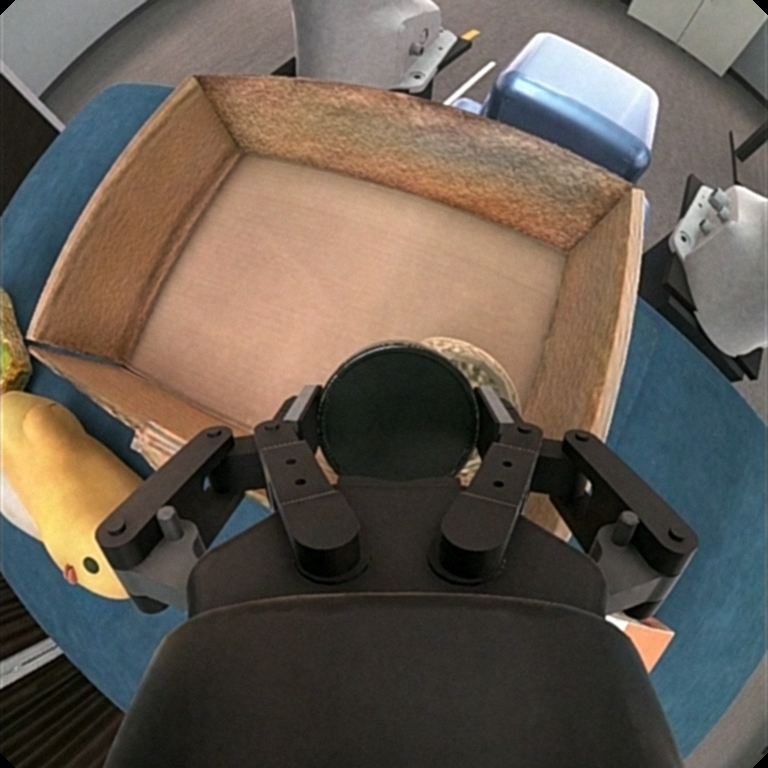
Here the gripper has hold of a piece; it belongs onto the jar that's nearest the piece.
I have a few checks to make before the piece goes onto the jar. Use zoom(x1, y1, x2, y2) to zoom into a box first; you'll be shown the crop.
zoom(170, 250, 540, 620)
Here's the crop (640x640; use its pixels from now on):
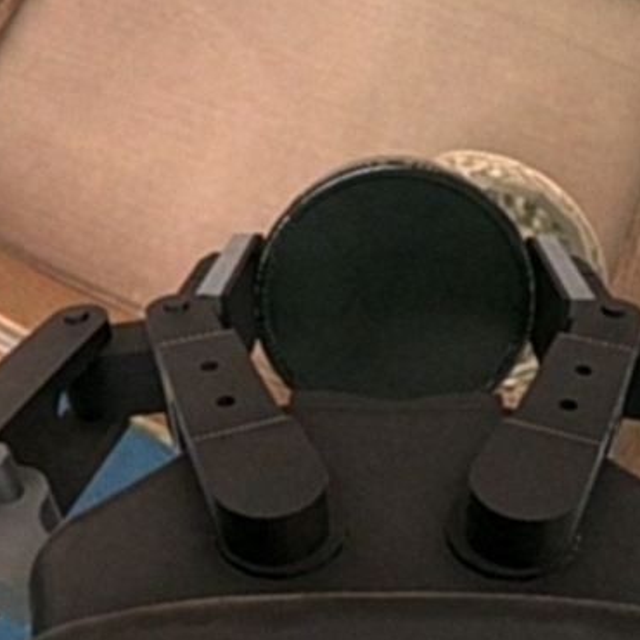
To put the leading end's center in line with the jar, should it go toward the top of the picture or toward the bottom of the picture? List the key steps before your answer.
Leading end at (393, 286), jar at (498, 278)
Gap along the axis ≈ 18.3 mm
Pushed straight on, it lands at (392, 289)
Its miss has a component of 10.1 px toward the bottom of the picture
Scale that way ≈ 3.58 px/mm
Offset = 10.1 / 3.58 = 2.8 mm
Final answer: up
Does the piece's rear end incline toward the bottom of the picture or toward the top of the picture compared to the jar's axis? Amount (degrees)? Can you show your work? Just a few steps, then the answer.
Leading end at (393, 286)
10 mm back along its center line: (394, 298)
If it were straight, that would be at (393, 284)
The difference has a component of 14.2 px toward the bottom of the picture
At about 4.27 px/mm, that's 14.2 / 4.27 = 3.3 mm
Its rear end leans asin(3.3 / 10) = 19° that way, so its leading end points toward the top of the picture
Final answer: 19 degrees down
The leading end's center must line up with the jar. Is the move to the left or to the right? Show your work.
Leading end at (393, 286), jar at (498, 278)
Gap along the axis ≈ 18.3 mm
Pushed straight on, it lands at (392, 289)
Its miss has a component of 105.7 px to the left
Scale that way ≈ 3.56 px/mm
Offset = 105.7 / 3.56 = 29.7 mm
Final answer: right
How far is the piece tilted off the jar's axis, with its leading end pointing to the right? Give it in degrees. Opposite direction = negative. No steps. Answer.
0
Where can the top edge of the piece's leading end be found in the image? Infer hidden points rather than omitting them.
(393, 154)
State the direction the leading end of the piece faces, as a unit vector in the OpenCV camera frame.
[0.02, -0.21, 0.98]
